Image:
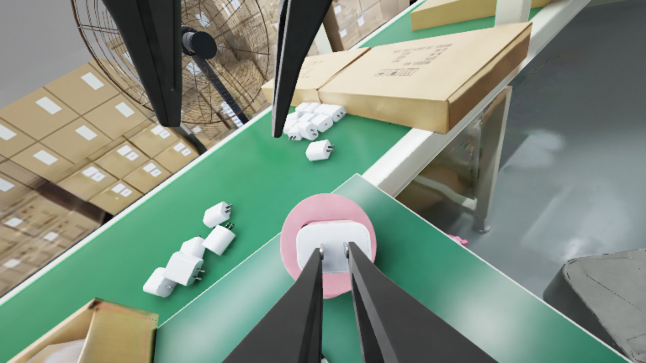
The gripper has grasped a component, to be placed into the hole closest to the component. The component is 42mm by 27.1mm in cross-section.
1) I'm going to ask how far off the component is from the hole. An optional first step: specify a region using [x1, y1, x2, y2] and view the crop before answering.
[270, 160, 400, 290]
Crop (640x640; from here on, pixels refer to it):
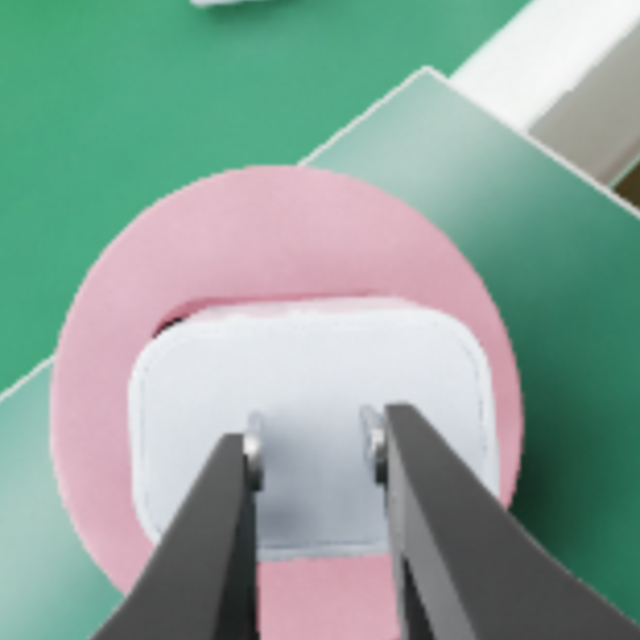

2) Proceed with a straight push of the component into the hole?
No. Swing the component's back end 12 degrees to the right and 13 degrees toward the top of the picture, pivoting on its leading end. Then push it straight in.

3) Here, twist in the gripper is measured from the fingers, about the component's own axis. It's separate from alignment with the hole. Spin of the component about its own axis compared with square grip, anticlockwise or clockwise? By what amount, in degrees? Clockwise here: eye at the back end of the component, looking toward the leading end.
Anticlockwise, 1 degree
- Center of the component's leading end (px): (306, 389)
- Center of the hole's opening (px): (296, 395)
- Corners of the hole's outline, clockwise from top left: (144, 300), (422, 287), (450, 490), (153, 516)
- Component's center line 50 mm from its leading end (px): (314, 447)
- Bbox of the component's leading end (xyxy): [170, 295, 444, 484]
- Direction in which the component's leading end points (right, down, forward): [0.03, 0.14, 0.99]

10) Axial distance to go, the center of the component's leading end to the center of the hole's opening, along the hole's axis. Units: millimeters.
Hard to tell when looking along the axis: roughly 2 to 21 mm. A look from the side would help.
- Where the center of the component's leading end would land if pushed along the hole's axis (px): (296, 393)
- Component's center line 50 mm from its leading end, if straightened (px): (411, 340)
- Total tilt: 18 degrees
